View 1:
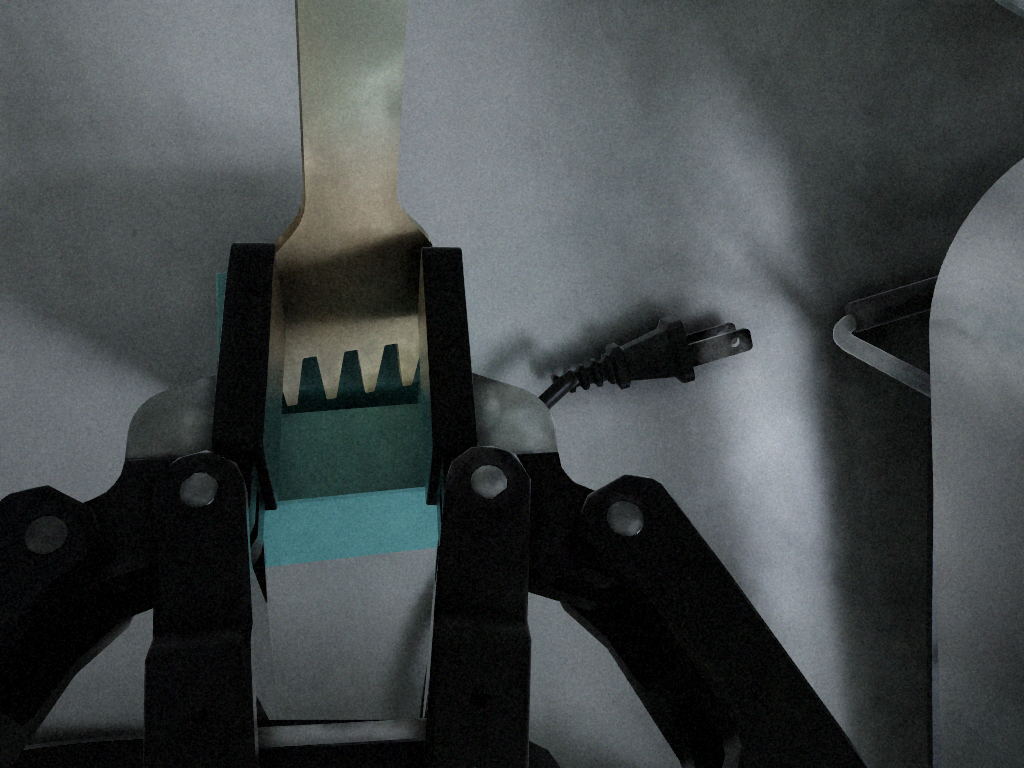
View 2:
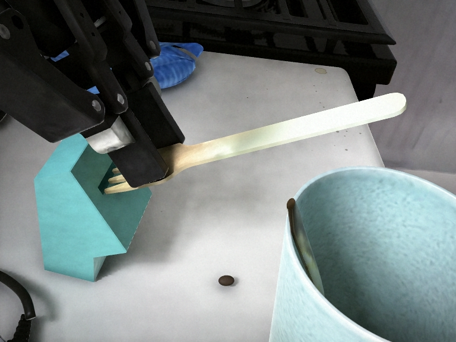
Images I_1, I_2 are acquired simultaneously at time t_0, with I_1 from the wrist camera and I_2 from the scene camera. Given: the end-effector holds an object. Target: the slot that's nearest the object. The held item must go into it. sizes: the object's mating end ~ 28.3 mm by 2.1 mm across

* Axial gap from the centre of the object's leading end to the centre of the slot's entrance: 0 mm
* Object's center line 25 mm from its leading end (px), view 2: [149, 166]
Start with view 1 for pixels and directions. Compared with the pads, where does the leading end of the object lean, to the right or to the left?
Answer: Left
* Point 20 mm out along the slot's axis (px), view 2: [141, 165]
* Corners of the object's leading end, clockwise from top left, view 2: [116, 159], [118, 161], [105, 194], [103, 191]
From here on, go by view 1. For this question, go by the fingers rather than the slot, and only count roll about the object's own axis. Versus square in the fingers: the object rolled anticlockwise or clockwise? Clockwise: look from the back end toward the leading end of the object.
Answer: Anticlockwise
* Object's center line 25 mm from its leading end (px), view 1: [349, 307]
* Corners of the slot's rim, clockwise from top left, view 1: [257, 393], [419, 381], [423, 403], [258, 416]
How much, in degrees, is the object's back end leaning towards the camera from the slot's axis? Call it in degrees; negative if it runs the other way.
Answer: 2
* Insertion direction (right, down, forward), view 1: [-0.14, 0.63, 0.77]
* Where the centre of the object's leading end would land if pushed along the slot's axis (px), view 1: [349, 392]
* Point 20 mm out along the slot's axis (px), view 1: [340, 329]
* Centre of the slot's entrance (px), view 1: [341, 398]
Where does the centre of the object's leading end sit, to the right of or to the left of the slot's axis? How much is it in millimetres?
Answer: Right, 2 mm
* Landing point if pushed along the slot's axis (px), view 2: [110, 176]
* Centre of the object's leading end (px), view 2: [111, 176]
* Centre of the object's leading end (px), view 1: [349, 391]
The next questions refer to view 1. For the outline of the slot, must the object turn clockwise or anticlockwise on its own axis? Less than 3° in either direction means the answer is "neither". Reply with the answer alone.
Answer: Clockwise
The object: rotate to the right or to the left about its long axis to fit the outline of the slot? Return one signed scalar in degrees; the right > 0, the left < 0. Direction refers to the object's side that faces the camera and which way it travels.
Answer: -7
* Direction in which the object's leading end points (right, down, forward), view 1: [-0.14, 0.60, 0.79]
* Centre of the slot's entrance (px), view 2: [110, 172]
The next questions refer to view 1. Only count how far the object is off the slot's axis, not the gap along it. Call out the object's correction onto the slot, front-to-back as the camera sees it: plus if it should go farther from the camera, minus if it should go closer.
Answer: -2 mm
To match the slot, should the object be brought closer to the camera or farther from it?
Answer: Closer
